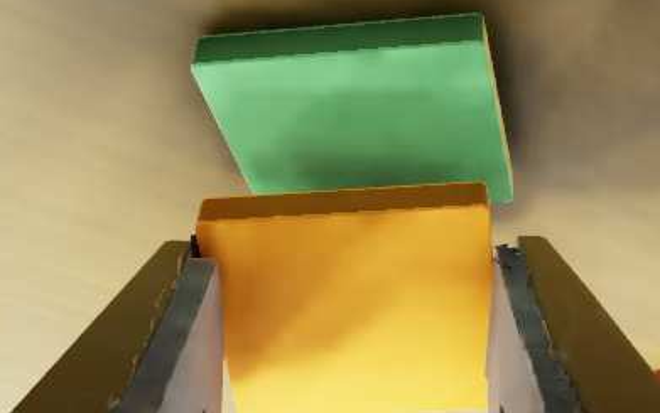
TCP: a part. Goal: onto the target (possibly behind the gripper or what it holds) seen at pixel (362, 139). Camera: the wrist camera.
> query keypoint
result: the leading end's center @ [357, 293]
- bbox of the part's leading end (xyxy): [199, 179, 500, 393]
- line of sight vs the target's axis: 56.9 deg
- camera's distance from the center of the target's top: 9.9 cm
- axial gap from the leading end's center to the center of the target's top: 9 mm
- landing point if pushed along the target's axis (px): [362, 203]
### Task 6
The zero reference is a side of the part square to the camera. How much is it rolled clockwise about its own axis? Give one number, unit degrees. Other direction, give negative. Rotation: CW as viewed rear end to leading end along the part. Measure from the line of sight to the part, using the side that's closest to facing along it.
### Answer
-8.2
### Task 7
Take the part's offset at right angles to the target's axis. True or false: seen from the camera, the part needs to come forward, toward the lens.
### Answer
True
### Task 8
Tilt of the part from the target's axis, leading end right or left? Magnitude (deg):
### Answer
left, 0.4 deg
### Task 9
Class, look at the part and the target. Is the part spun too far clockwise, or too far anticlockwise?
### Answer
clockwise
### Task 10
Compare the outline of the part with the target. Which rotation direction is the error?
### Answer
Clockwise
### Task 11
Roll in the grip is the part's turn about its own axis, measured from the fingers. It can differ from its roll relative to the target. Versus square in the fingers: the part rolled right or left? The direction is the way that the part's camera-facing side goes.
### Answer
left
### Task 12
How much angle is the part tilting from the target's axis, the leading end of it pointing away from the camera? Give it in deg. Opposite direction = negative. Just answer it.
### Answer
17.6
